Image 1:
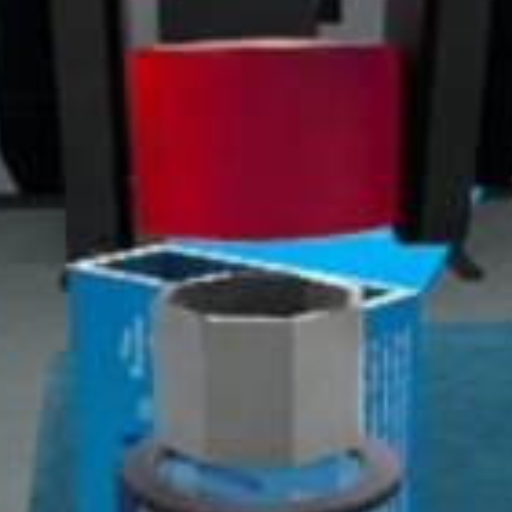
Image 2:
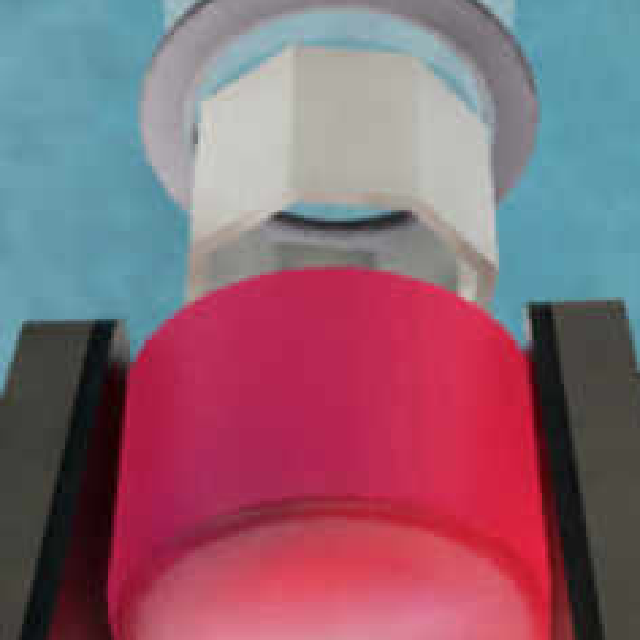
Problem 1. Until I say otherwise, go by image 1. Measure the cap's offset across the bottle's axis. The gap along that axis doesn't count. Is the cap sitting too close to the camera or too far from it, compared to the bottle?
Too far

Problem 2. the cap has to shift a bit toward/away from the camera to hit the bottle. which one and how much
toward, 2 mm

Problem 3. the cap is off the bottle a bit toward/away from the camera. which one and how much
away, 2 mm
